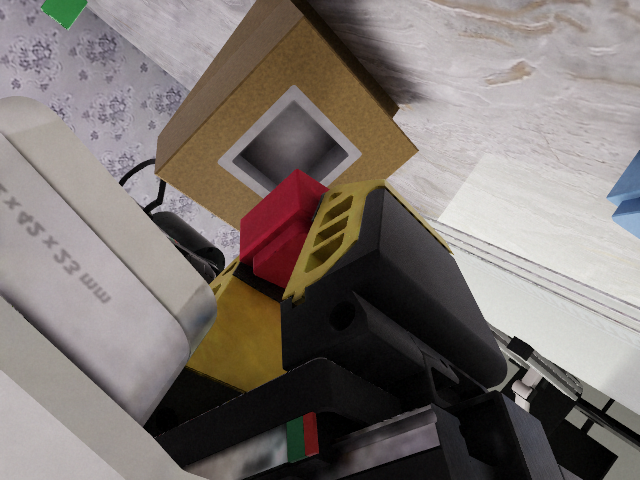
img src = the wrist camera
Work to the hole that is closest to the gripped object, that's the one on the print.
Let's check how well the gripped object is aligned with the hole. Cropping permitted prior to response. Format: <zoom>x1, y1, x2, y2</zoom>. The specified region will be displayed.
<zoom>160, 10, 430, 280</zoom>
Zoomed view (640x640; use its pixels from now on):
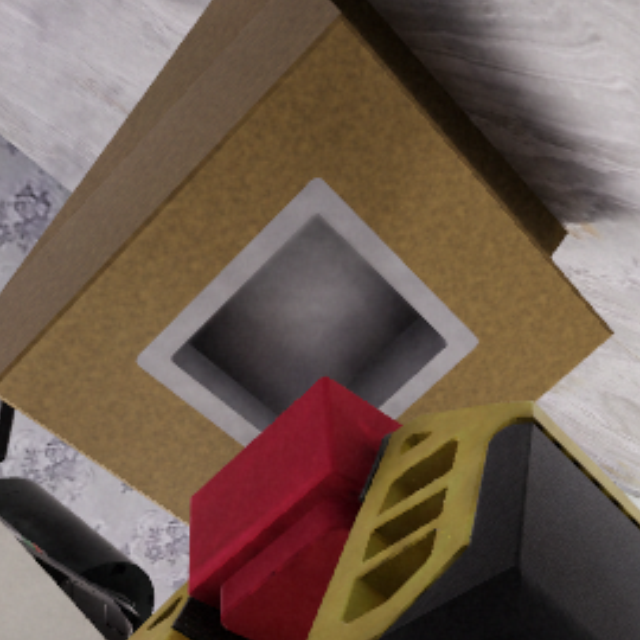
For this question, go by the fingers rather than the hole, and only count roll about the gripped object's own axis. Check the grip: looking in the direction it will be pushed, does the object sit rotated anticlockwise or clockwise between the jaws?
It sits rotated anticlockwise between the jaws.
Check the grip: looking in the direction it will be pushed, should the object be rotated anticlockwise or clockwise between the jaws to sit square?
It should be rotated clockwise between the jaws.
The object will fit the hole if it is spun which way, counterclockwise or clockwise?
clockwise
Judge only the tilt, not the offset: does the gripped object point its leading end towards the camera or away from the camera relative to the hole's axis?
towards
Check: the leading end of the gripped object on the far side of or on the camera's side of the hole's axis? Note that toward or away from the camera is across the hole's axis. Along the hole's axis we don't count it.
far side
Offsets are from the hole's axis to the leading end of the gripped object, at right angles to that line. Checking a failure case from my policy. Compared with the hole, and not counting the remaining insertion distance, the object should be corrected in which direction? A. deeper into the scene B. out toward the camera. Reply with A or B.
B
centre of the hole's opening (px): x=313, y=351
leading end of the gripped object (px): x=333, y=486
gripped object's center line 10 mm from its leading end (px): x=338, y=534
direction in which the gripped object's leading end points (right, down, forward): [-0.10, -0.75, 0.66]
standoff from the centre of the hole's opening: 35 mm
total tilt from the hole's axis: 13°
